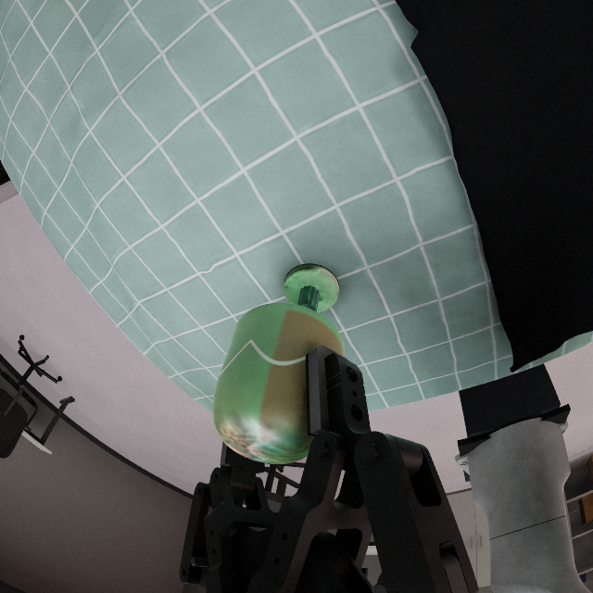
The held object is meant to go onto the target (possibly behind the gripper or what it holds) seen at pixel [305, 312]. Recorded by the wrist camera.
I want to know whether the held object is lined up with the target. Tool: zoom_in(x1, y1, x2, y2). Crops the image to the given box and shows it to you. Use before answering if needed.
zoom_in(180, 260, 370, 450)
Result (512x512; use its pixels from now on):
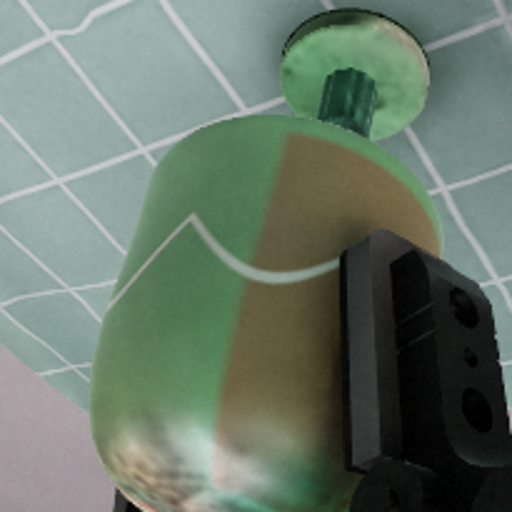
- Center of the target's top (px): (339, 139)
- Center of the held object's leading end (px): (291, 233)
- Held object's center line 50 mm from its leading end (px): (237, 449)
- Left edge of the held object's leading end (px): (146, 198)
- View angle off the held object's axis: 46°
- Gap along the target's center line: 34.8 mm
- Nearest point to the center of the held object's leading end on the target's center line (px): (316, 250)
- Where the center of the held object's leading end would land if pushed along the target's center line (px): (319, 123)
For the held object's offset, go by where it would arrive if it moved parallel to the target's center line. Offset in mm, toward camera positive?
3.4 mm
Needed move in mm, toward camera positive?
-3.4 mm
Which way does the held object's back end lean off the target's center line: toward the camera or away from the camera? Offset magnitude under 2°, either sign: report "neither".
Toward
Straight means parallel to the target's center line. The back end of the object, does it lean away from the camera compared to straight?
No
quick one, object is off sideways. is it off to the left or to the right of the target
to the left
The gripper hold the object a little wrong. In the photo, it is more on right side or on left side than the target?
Left side
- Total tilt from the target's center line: 3°
